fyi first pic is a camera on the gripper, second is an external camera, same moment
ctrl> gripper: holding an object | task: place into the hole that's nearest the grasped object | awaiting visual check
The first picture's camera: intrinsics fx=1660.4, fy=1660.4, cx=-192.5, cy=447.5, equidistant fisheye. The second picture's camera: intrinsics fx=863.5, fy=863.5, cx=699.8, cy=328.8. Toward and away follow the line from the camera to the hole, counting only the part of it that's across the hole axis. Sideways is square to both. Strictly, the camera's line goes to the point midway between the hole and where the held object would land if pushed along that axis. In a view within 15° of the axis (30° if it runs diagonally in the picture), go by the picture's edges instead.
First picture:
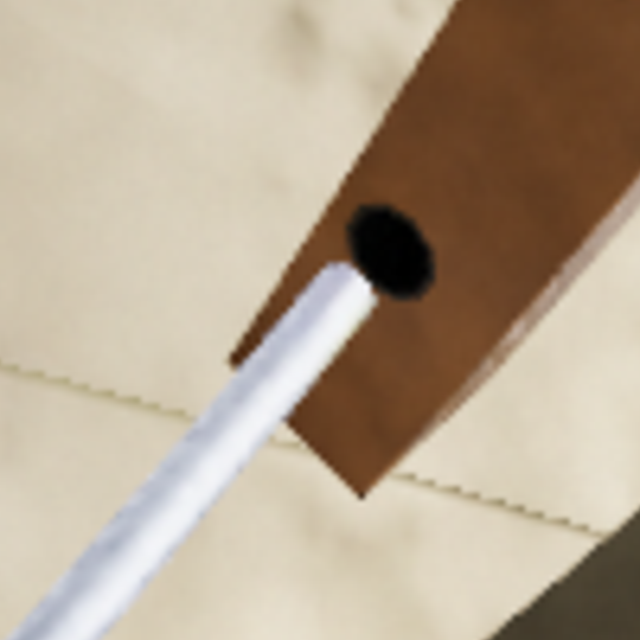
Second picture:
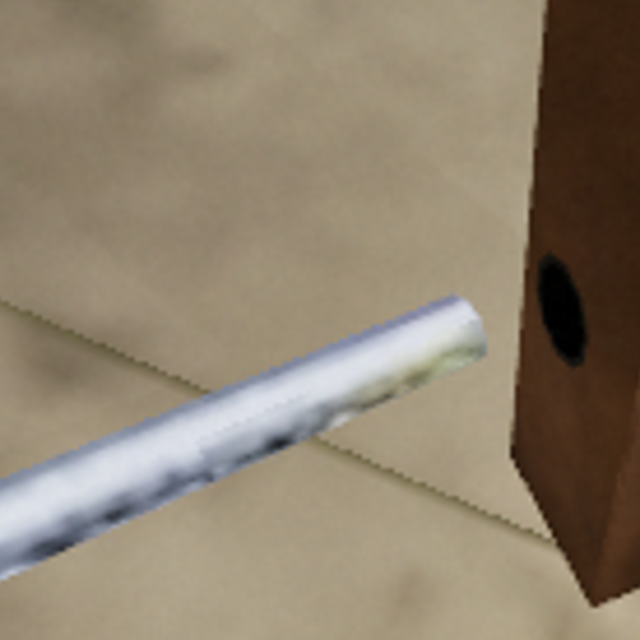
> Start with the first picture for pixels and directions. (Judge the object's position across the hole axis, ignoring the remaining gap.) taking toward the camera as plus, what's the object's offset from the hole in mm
+1.5 mm

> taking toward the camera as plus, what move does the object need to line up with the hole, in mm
-1.5 mm

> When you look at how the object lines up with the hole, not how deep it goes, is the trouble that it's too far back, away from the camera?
No

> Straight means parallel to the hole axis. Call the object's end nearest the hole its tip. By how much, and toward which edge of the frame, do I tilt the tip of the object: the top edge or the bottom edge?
10° toward the bottom edge

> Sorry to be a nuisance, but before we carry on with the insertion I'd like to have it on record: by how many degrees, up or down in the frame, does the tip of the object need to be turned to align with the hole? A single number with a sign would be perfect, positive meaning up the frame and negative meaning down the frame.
-10°

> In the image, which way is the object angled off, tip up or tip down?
Tip up
